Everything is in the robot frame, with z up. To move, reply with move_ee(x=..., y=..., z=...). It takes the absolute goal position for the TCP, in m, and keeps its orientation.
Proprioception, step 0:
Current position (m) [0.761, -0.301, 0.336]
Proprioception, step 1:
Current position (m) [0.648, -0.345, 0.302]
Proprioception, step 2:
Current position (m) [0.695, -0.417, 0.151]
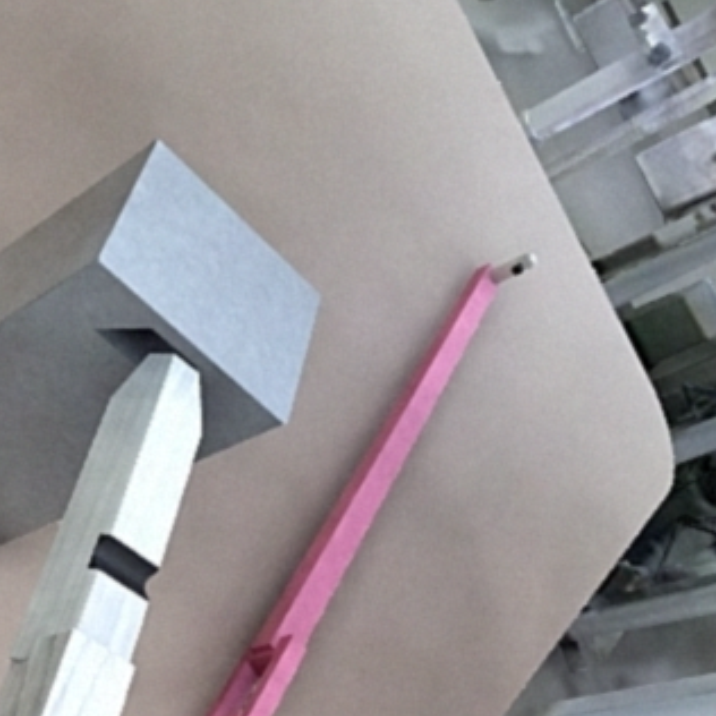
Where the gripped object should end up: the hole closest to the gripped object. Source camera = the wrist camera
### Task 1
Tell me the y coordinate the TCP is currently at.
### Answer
-0.417
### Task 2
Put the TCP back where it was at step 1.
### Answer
move_ee(x=0.648, y=-0.345, z=0.302)
